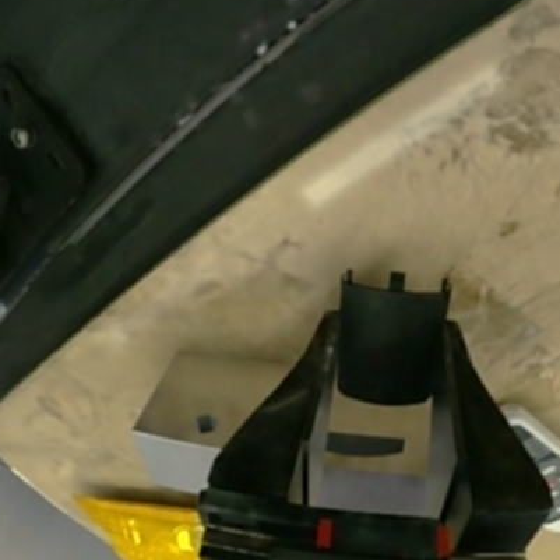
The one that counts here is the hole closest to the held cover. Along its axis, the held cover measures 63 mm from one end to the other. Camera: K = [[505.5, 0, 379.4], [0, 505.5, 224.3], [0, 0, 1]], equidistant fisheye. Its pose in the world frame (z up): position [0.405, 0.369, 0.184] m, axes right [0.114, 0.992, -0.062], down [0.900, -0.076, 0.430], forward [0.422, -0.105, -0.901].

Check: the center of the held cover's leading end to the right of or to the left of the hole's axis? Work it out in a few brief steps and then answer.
Leading end at [382, 400], hole at [353, 445]
Gap along the axis ≈ 20.4 mm
Pushed straight in, it lands at [379, 432]
Its miss has a component of 24.8 px right
Scale that way ≈ 2.37 px/mm
Offset = 24.8 / 2.37 = 10.5 mm
So: right

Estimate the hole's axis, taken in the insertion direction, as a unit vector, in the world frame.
[0.98, -0.17, 0.00]

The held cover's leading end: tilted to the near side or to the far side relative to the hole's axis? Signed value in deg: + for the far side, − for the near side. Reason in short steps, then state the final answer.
Leading end at [382, 400]
50 mm back along its center line: [394, 300]
If it were straight, that would be at [392, 299]
The difference has a component of 1.4 px to the near side
At about 1.62 px/mm, that's 1.4 / 1.62 = 0.9 mm
Its tail end leans asin(0.9 / 50) = 1° that way, so its leading end points to the far side
So: 1

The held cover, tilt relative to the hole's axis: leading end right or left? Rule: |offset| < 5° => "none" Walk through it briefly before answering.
Leading end at [382, 400]
50 mm back along its center line: [394, 300]
If it were straight, that would be at [392, 299]
The difference has a component of 2.7 px right
At about 2.9 px/mm, that's 2.7 / 2.9 = 0.9 mm
Its tail end leans asin(0.9 / 50) = 1° that way, so its leading end points left
So: none

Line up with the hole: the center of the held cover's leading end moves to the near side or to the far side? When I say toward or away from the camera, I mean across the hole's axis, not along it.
near side

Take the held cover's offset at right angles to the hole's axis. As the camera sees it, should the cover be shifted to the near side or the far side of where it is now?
the near side
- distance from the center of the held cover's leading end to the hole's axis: 13.2 mm
